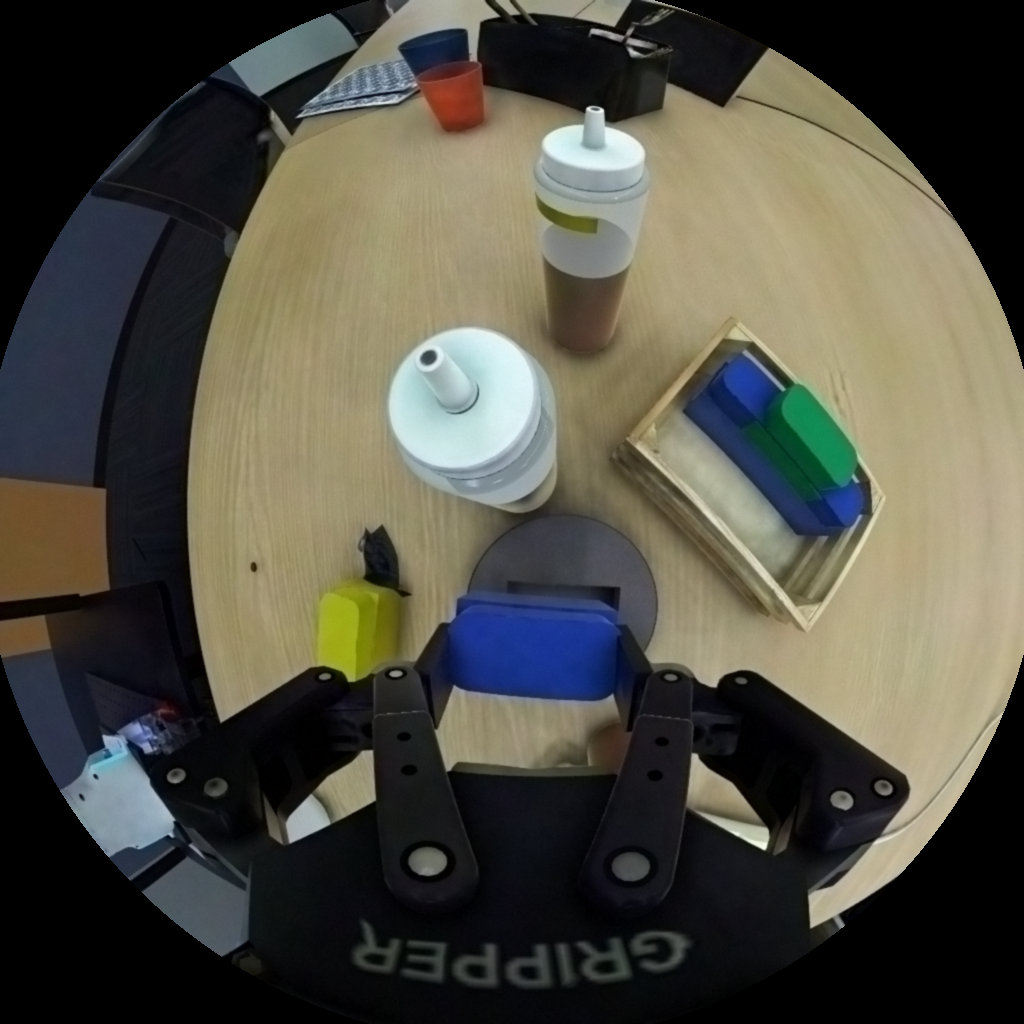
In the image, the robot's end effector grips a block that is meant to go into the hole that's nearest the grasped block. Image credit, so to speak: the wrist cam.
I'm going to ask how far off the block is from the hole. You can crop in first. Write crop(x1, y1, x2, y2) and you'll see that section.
crop(380, 470, 680, 770)
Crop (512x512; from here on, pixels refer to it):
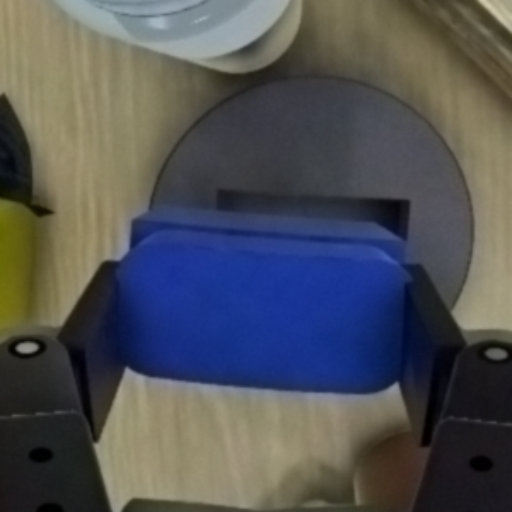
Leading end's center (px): [262, 268]
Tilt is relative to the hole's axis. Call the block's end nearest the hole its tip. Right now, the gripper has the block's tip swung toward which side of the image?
Left
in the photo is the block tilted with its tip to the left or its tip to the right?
left
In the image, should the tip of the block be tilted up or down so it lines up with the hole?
up
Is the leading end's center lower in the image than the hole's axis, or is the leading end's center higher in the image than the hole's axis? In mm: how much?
0.2 mm lower
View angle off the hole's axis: 13°
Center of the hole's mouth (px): [310, 242]
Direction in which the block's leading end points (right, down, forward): [0.05, 0.13, 0.99]
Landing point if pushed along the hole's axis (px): [268, 243]
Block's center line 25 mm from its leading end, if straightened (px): [256, 295]
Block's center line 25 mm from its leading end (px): [263, 286]
